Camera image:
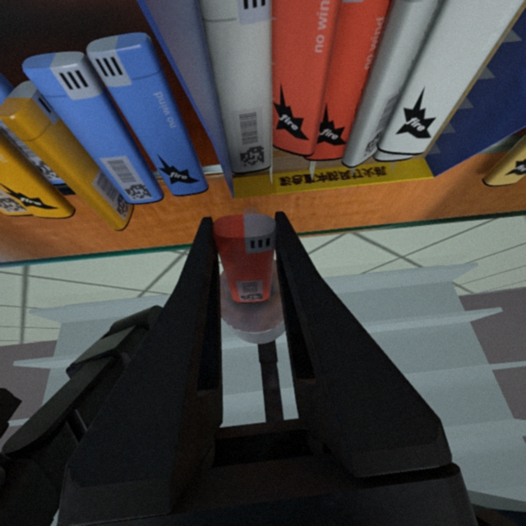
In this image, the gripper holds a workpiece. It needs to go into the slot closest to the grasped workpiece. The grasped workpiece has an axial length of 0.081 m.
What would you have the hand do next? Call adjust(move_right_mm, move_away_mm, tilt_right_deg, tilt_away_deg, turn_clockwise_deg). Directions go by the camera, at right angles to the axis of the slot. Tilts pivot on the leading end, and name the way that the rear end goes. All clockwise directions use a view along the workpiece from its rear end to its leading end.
adjust(2.9, 2.0, -3, 0, 0)
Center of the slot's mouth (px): x=254, y=291
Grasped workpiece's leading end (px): x=251, y=294
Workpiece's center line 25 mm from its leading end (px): x=249, y=280
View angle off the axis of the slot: 20°
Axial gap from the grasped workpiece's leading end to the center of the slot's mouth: 0.9 mm
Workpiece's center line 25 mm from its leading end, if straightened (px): x=247, y=281
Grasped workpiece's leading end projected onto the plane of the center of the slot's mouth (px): x=251, y=295
